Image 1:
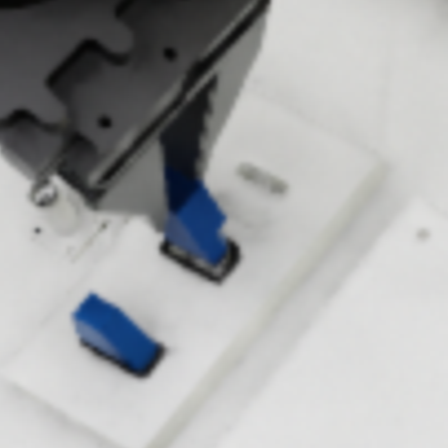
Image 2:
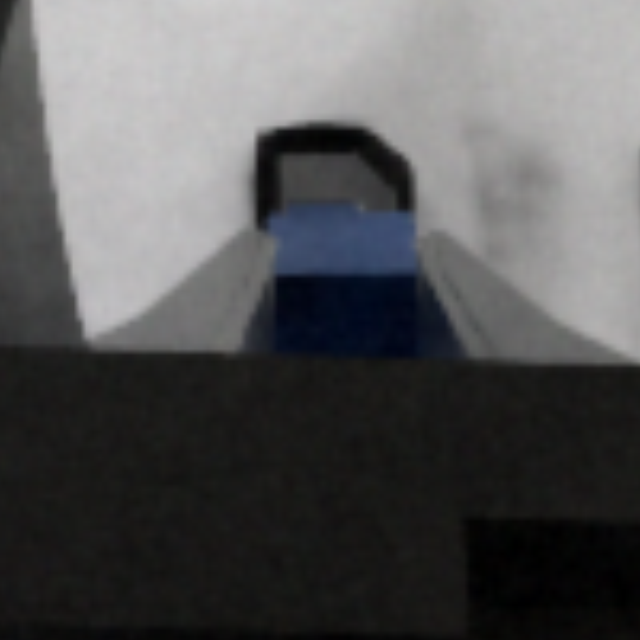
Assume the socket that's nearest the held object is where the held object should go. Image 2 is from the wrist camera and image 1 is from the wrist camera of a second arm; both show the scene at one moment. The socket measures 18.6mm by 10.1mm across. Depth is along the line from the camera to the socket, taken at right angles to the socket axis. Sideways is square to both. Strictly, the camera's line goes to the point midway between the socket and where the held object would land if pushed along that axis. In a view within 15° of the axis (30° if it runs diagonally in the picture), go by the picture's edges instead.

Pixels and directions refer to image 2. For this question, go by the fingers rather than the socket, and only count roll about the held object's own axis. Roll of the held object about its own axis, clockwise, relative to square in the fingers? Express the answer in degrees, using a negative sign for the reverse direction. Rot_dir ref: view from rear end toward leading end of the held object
-2

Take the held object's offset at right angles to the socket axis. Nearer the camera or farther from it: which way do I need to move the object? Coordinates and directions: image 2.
Nearer the camera.
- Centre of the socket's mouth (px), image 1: (202, 249)
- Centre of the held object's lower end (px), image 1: (202, 243)
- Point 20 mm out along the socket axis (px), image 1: (176, 204)
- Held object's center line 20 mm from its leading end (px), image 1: (169, 196)
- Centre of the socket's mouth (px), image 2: (340, 269)
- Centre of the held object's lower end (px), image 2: (342, 315)
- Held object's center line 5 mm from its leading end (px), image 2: (343, 337)
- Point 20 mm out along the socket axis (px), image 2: (348, 382)
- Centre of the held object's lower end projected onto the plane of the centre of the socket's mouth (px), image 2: (341, 293)
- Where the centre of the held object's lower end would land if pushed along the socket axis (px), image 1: (208, 252)

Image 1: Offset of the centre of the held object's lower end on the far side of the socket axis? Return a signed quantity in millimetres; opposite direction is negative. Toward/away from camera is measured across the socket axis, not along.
-1.7

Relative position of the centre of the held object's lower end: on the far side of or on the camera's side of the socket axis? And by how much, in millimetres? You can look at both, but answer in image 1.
Camera's side, 1.7 mm
